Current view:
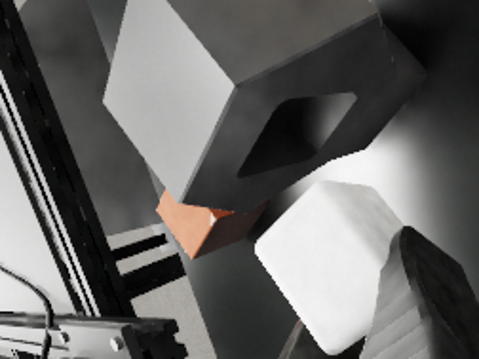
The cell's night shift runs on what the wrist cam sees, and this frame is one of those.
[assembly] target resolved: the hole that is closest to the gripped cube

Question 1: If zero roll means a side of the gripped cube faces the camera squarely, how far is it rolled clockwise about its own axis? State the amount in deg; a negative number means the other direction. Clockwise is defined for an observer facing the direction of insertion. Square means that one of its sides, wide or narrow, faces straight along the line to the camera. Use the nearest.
-23

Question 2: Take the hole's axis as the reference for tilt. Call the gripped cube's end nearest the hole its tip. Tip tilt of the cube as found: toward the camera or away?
As found, the tip is tilted 4° away from the camera.

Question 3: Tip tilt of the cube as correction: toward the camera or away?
As correction, the tip should be tilted 4° toward the camera.

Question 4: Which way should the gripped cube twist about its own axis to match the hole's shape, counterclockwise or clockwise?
counterclockwise

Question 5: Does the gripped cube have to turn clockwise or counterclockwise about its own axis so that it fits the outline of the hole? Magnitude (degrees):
18° counterclockwise

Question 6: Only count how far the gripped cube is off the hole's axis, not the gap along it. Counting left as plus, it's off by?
10.3 mm

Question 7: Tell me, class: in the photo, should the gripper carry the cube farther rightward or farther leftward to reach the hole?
It should carry it farther rightward.

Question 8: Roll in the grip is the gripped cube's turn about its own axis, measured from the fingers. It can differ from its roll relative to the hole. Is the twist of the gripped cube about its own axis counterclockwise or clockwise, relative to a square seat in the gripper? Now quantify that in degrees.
9° clockwise

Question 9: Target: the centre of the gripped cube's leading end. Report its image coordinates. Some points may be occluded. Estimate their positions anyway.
(313, 211)

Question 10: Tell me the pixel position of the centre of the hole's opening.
(299, 134)

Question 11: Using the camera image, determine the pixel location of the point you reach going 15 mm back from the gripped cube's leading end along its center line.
(346, 254)

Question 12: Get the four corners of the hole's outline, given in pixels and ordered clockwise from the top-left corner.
(280, 99), (362, 90), (313, 158), (232, 180)

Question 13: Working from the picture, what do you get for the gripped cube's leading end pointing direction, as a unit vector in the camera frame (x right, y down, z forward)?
[-0.58, -0.78, 0.22]

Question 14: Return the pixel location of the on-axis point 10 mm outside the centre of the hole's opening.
(321, 160)

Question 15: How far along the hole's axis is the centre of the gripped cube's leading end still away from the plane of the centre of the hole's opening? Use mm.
20.0 mm

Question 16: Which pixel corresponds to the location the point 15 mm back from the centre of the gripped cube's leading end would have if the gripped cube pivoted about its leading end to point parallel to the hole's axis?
(347, 254)

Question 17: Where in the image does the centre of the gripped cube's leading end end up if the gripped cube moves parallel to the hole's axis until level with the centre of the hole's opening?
(270, 157)
